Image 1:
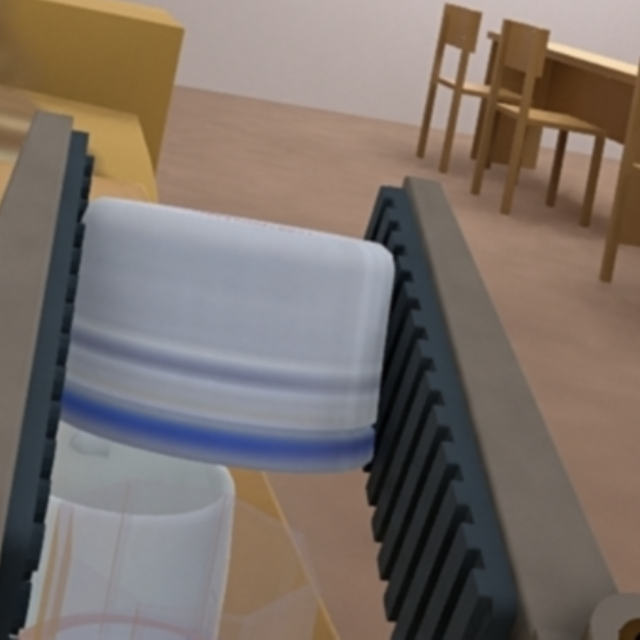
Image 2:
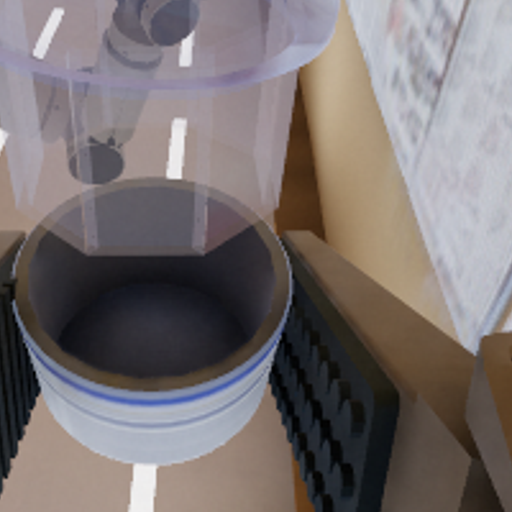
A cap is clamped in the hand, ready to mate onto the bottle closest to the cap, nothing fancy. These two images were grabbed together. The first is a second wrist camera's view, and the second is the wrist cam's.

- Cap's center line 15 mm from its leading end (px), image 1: (231, 277)
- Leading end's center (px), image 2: (151, 273)
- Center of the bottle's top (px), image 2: (149, 180)
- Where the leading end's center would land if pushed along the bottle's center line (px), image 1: (184, 544)

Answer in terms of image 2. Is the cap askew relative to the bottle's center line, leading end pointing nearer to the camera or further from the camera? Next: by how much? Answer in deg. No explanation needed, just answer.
Nearer, 12 deg

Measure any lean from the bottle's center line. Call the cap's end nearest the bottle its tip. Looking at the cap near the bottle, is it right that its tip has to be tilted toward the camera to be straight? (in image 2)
No

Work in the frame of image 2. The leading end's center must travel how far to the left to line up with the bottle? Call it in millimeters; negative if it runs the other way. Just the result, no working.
0.1

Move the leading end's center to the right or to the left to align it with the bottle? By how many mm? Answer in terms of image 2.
Left, 0.1 mm
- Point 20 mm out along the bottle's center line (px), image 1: (222, 350)
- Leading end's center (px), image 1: (207, 428)
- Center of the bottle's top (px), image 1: (185, 543)
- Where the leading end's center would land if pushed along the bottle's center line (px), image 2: (149, 181)
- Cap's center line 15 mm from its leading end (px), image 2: (152, 345)
